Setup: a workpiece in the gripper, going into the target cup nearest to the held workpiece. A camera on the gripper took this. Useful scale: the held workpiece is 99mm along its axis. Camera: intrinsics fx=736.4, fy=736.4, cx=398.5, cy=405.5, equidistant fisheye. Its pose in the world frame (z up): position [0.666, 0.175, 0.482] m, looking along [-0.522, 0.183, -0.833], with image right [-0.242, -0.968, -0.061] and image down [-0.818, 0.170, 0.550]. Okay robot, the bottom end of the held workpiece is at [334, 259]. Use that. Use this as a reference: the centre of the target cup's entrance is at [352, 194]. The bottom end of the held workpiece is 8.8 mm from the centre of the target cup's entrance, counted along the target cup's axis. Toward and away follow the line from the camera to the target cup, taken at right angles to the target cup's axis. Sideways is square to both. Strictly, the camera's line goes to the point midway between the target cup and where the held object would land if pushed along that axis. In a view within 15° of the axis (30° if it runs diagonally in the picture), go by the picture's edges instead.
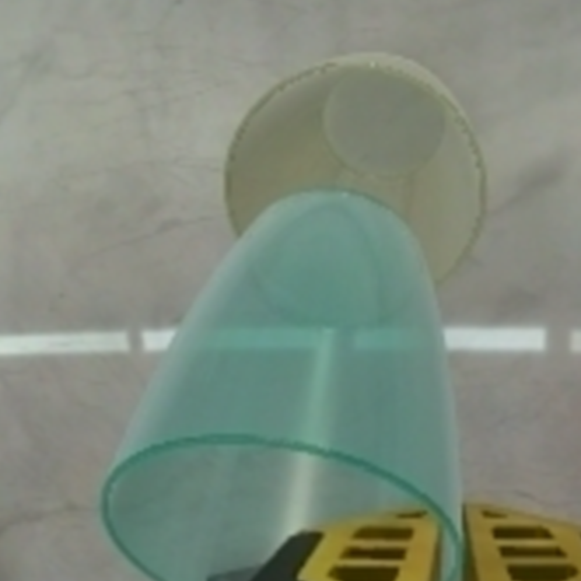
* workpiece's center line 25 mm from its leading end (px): [323, 315]
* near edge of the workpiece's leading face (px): [364, 190]
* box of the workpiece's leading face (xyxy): [248, 184, 422, 323]
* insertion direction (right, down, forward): [0.06, -0.55, 0.83]
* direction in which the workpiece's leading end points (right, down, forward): [0.06, -0.76, 0.65]
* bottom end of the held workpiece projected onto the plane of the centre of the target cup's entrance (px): [338, 248]

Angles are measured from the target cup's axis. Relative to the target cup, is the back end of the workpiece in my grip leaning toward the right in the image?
Yes

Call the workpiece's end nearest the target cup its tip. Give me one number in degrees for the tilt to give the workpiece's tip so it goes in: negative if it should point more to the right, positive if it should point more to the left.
-5°

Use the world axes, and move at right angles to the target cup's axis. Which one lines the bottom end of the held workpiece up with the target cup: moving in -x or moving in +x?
+x

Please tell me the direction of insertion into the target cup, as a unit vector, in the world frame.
[0.00, 0.00, -1.00]

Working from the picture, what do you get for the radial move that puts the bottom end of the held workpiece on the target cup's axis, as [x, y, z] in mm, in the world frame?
[15.7, -8.8, 0.0]

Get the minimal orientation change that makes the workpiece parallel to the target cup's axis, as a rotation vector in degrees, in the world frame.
[4, 15, 0]

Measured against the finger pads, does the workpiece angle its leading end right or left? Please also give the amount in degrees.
right, 1°

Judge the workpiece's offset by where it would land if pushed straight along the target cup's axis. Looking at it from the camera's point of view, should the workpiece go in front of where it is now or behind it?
front

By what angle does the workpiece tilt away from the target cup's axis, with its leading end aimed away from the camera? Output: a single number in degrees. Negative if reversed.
-15

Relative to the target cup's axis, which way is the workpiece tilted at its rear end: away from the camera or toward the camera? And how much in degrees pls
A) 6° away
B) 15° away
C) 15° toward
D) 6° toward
B
